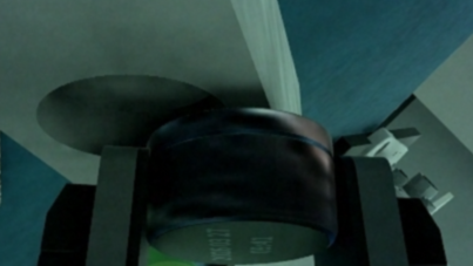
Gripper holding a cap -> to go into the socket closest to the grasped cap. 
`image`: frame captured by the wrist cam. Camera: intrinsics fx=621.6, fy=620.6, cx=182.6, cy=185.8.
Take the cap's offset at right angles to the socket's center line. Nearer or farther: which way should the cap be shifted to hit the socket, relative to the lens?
Nearer

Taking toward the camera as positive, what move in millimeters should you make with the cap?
1.4 mm

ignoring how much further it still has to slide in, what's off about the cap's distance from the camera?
it's too far

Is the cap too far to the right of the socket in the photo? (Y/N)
Y

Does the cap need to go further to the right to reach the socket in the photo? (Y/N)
N
